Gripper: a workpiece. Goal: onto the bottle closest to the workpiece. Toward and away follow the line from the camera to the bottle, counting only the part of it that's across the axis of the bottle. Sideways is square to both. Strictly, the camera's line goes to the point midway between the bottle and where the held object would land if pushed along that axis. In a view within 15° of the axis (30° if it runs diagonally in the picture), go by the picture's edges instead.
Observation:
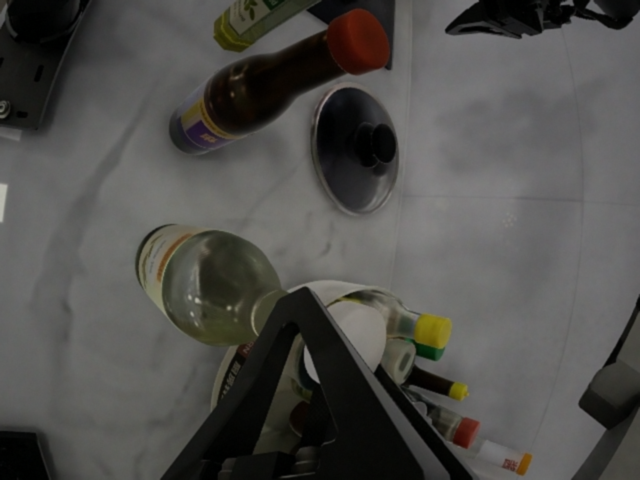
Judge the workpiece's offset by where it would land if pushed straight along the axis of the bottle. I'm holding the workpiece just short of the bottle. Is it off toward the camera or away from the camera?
It's off toward the camera.
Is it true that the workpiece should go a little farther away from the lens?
Yes
